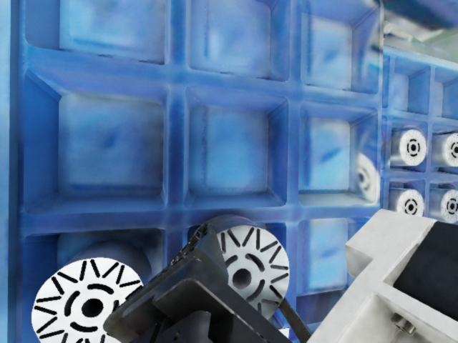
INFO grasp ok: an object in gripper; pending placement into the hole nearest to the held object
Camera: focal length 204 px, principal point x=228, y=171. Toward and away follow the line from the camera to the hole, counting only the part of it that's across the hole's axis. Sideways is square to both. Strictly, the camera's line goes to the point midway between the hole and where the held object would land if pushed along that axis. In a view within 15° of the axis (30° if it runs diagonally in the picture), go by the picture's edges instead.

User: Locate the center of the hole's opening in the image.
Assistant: x=237, y=280

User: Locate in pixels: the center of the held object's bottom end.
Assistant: x=227, y=256

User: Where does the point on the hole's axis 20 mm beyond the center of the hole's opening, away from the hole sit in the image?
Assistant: x=244, y=293

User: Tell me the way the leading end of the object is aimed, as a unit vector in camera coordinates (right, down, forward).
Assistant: [-0.25, 0.01, 0.97]

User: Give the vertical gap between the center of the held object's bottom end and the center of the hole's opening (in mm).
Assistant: 4.8 mm

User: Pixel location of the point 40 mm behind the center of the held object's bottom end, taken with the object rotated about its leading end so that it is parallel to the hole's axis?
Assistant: x=241, y=279

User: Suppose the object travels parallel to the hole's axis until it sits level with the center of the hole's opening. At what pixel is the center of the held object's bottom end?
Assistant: x=226, y=253

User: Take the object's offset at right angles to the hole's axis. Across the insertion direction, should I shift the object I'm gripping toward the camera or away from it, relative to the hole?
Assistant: I should shift it away from the camera.

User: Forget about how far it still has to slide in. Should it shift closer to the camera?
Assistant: No

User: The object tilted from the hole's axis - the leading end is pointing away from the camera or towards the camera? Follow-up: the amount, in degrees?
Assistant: Away, 1°

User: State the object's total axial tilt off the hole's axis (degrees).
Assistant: 1°

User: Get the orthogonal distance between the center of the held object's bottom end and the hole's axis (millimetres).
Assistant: 27.8 mm
